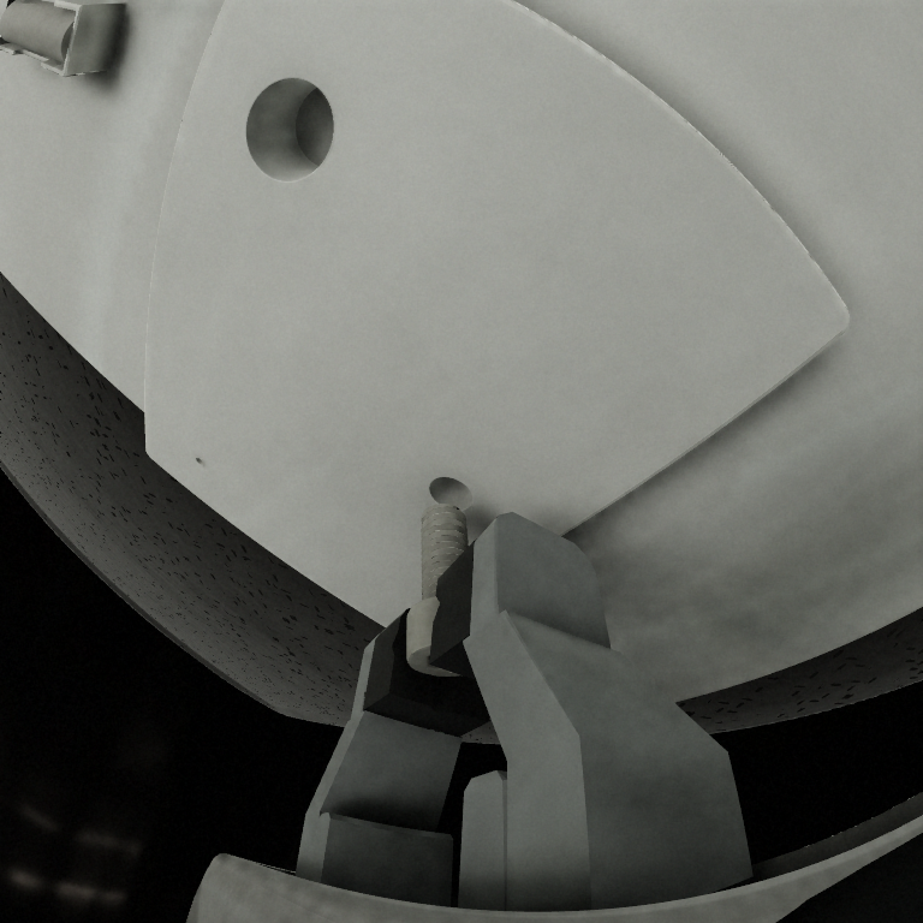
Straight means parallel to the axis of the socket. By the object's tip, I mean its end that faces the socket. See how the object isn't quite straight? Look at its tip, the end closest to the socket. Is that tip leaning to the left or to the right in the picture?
Left
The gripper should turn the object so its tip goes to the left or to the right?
So the tip goes to the right.
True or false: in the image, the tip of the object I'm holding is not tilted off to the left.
False
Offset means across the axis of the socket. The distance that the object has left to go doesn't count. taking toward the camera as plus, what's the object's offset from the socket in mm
+3.5 mm
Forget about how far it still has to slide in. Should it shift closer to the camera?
No
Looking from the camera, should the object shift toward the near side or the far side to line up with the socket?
Far side
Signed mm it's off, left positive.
-0.7 mm
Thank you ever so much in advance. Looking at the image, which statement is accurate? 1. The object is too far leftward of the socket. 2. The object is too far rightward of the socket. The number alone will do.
2
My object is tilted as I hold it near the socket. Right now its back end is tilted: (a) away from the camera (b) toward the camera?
b
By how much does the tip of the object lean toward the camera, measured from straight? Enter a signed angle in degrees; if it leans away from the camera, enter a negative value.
-7.3°
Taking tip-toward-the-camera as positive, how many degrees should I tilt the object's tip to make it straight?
7.3 degrees
